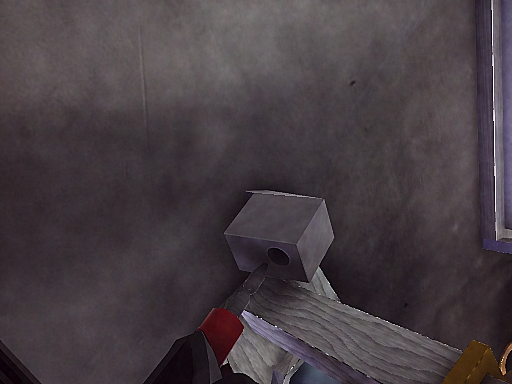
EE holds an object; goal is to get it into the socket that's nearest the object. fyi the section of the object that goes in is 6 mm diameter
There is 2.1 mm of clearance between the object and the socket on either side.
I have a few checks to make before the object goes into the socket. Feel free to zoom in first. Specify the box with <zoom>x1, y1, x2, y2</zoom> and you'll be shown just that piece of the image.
<zoom>190, 210, 290, 310</zoom>
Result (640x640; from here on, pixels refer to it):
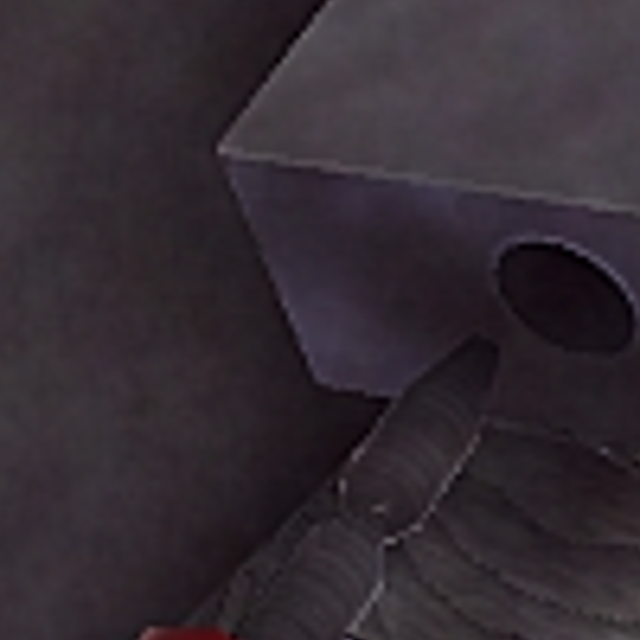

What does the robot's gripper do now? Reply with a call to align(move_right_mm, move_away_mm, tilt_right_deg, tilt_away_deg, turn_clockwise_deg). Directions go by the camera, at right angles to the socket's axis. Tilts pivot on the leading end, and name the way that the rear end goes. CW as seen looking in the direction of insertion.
align(2.8, -7.8, 1, 2, 0)

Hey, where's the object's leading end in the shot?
[485, 347]

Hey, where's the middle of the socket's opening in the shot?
[565, 299]

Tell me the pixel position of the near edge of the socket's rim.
[590, 260]

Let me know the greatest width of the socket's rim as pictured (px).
157 px

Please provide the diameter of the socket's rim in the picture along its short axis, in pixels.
90 px

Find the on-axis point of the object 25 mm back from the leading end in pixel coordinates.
[300, 620]

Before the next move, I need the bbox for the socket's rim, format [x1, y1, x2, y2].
[495, 241, 636, 355]

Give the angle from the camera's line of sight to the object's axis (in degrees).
54°

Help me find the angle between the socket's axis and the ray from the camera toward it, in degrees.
55°

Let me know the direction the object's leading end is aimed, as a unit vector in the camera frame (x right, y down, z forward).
[0.47, -0.58, 0.67]

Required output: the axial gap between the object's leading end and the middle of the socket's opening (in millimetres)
1.3 mm

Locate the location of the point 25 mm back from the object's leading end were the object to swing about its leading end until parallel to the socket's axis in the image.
[303, 630]

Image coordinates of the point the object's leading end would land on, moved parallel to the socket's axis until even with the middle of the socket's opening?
[493, 333]

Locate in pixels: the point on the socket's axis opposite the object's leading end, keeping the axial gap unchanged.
[556, 312]
